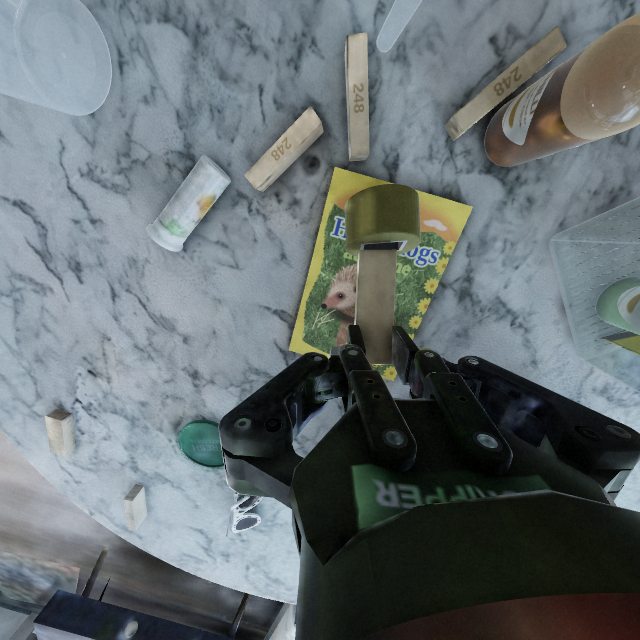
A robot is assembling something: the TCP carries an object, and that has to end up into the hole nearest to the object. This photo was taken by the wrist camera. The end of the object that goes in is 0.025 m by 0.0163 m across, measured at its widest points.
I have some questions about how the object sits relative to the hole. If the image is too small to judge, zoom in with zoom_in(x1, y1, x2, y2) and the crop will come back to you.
zoom_in(280, 210, 470, 400)
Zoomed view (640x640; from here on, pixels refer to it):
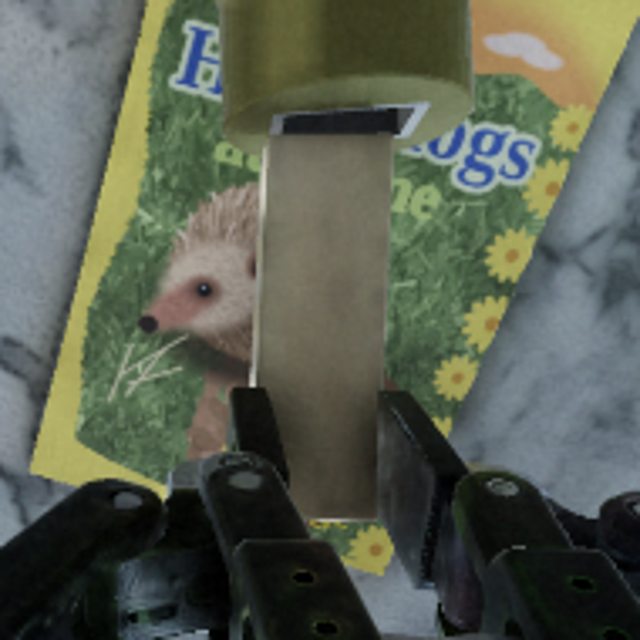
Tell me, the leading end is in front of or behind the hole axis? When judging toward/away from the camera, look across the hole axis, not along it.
In front
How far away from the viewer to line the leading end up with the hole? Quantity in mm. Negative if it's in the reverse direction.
6.8
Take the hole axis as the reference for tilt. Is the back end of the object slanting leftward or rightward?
It slants leftward.
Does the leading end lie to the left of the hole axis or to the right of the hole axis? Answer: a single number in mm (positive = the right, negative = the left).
-4.2
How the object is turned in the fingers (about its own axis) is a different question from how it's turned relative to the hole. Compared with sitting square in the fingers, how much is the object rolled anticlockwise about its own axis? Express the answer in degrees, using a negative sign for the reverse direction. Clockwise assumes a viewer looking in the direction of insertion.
3
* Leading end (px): (324, 144)
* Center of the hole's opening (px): (344, 125)
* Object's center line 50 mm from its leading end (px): (321, 387)
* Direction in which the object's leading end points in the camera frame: [0.03, -1.00, 0.05]
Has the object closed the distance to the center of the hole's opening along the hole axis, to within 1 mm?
No
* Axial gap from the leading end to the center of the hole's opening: 6.0 mm
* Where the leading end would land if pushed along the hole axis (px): (323, 116)
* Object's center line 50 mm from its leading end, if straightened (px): (334, 387)
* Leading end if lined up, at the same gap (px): (345, 152)
